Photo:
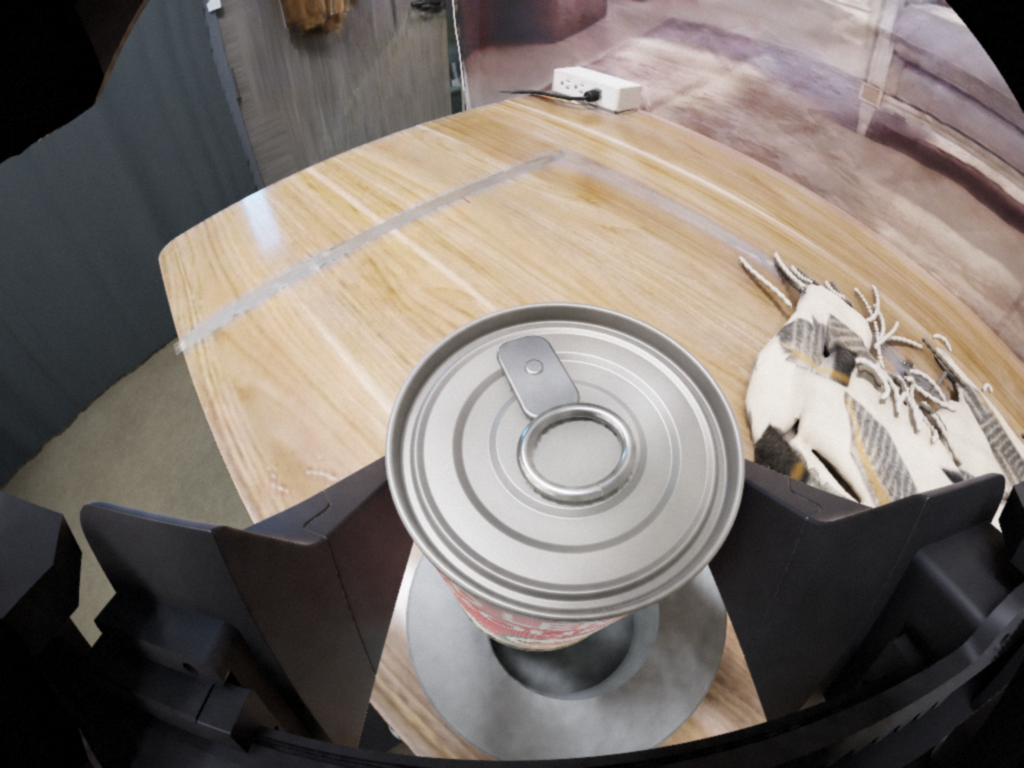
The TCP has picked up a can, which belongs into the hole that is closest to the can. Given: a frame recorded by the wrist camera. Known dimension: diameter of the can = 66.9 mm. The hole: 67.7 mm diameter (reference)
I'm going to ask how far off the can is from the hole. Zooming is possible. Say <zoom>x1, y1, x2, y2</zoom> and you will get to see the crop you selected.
<zoom>360, 290, 820, 750</zoom>
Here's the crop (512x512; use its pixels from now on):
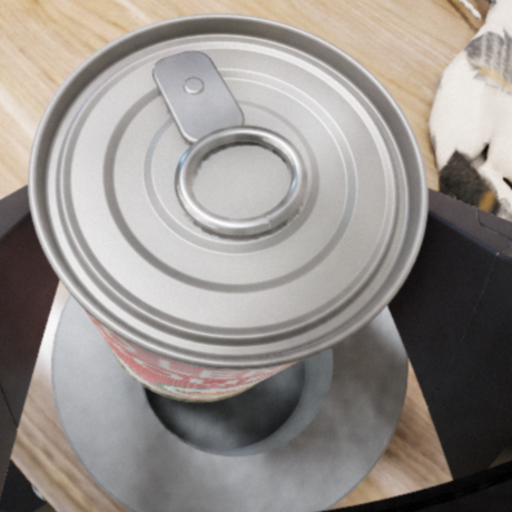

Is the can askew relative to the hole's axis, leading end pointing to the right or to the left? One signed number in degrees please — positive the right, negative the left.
0

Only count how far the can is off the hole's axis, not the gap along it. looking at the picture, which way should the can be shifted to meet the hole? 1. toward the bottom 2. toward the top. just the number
1

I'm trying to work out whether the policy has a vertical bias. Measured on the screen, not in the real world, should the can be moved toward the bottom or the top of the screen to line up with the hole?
Bottom

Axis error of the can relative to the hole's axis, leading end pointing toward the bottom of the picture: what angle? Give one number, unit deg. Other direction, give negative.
1

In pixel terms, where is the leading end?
[198, 307]

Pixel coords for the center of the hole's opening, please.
[238, 361]

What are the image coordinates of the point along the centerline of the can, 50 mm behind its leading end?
[210, 260]

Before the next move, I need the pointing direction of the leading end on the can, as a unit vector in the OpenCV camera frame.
[0.00, 0.61, 0.80]

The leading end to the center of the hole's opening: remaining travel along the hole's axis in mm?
Unclear when looking along the axis: probably 0 to 11 mm. A look from the side would help.

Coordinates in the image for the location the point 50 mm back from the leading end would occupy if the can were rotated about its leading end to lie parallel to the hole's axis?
[212, 264]

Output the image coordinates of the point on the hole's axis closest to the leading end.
[239, 360]

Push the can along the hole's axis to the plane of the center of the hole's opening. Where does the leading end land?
[198, 309]
